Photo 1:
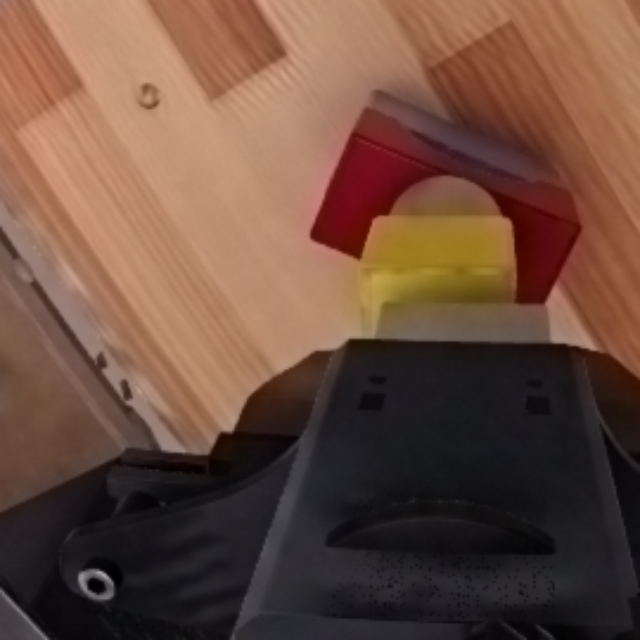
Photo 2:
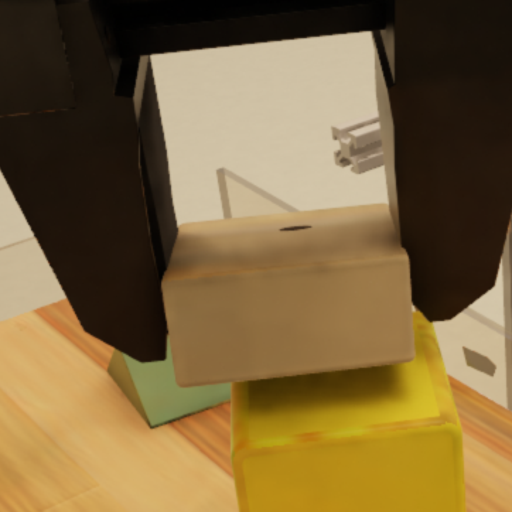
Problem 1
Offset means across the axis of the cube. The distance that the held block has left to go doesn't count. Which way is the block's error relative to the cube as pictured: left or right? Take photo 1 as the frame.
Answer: Right
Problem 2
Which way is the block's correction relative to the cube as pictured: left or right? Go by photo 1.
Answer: Left
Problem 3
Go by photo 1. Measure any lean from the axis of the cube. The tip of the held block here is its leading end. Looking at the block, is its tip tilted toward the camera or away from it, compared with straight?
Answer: toward
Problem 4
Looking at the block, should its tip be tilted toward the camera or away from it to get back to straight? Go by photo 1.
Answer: away
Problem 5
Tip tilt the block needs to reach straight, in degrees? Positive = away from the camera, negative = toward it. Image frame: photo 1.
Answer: +11°
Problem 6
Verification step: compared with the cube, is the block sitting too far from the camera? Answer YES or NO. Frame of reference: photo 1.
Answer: YES
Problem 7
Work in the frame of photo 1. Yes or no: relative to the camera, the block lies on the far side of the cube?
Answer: Yes
